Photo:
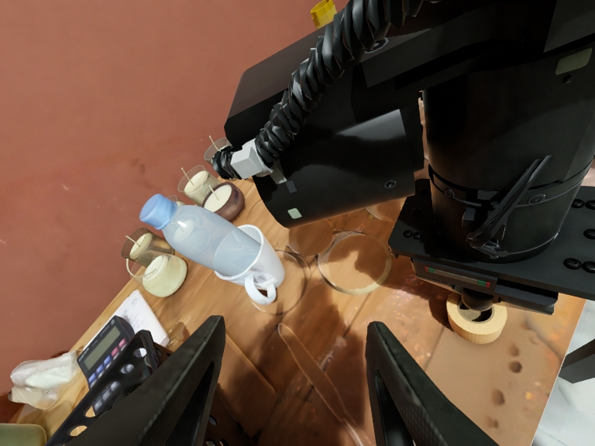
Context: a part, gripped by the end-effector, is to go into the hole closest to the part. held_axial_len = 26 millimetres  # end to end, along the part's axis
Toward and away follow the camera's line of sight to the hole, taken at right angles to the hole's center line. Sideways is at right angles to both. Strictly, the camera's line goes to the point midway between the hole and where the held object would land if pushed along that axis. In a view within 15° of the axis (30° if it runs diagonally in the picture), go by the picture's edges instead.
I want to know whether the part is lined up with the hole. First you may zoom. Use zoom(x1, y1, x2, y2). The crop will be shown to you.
zoom(420, 250, 520, 350)
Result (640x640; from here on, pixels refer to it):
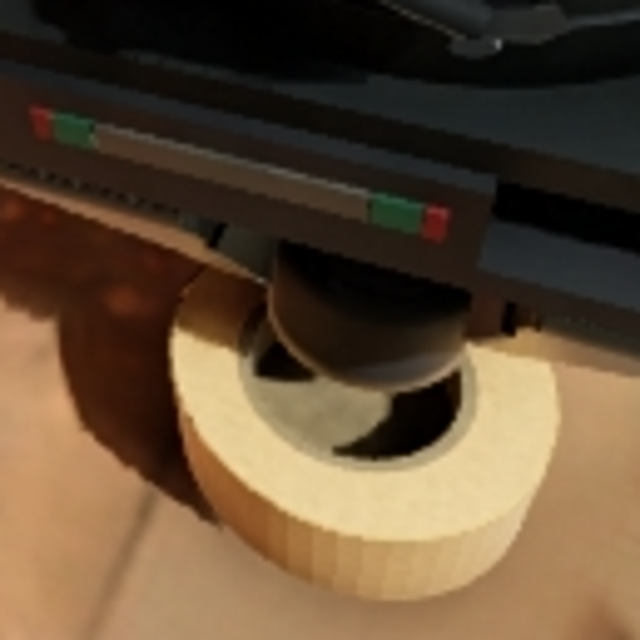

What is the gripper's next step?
Swing the part's rear end 8 degrees toward the camera, pivoting on its bottom. Move the part 0.8 mm left and 7.2 mm toward the camera. Then push it straight in.
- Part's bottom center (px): (365,315)
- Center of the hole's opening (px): (353,371)
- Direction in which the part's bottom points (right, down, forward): [0.40, 0.65, 0.65]
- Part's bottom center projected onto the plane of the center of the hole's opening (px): (365,321)
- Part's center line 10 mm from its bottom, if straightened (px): (368,291)
